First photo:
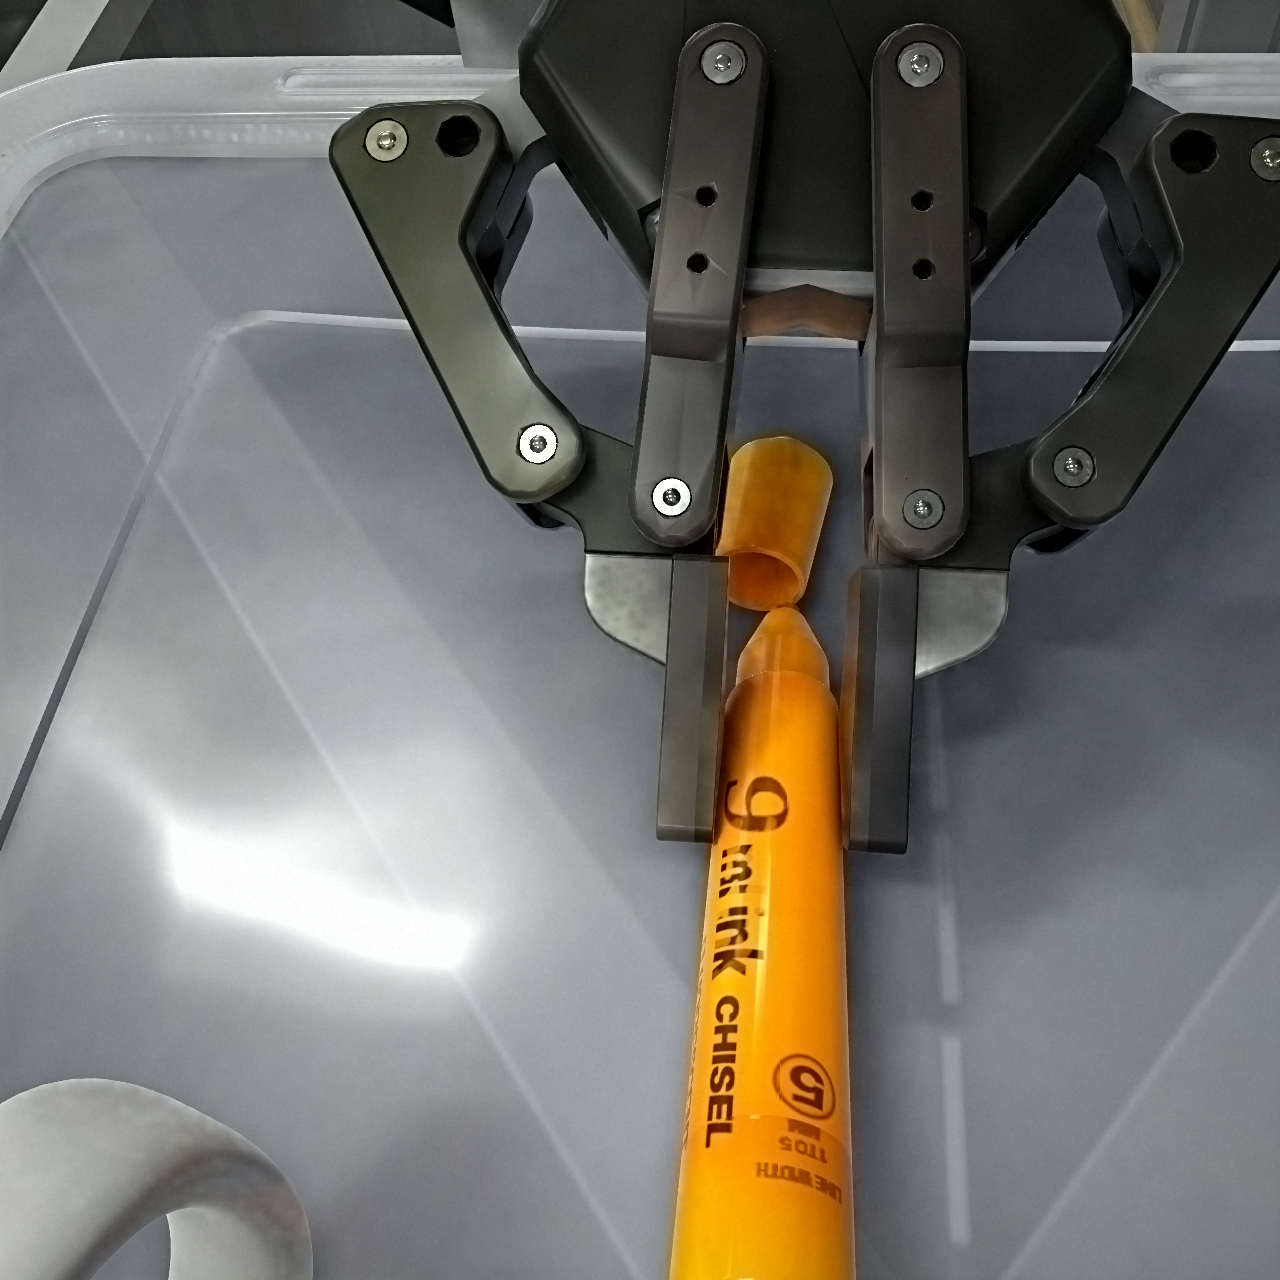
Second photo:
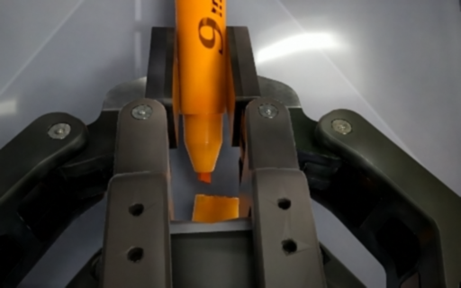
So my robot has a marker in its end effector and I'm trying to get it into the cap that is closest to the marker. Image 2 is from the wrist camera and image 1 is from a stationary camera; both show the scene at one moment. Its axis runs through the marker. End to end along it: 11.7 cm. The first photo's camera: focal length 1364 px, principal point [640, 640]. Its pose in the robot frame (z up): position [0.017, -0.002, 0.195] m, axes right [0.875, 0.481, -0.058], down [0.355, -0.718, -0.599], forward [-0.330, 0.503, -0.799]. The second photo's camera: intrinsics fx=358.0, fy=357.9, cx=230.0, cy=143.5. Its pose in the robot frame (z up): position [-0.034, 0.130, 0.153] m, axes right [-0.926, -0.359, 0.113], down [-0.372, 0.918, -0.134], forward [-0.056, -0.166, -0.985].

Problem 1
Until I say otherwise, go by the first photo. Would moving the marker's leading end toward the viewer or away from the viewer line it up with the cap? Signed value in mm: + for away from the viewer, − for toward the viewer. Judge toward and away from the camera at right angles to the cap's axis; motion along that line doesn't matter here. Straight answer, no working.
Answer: -0.2

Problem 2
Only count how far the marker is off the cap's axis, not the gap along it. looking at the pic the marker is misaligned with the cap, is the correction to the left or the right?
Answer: to the left

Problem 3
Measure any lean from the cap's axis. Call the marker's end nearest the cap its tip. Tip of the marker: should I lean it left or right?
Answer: Right.

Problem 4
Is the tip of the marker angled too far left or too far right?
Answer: Too far left

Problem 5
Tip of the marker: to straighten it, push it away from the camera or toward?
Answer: Toward

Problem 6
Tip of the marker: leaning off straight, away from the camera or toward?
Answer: Away
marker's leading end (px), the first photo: [782, 606]
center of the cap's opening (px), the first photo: [757, 580]
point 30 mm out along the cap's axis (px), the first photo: [724, 727]
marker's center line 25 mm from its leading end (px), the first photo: [778, 709]
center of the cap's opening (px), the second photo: [217, 196]
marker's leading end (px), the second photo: [205, 184]
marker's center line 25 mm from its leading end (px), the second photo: [204, 116]
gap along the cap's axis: 4.2 mm
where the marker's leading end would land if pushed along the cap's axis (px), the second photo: [204, 195]
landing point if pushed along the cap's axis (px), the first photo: [786, 587]
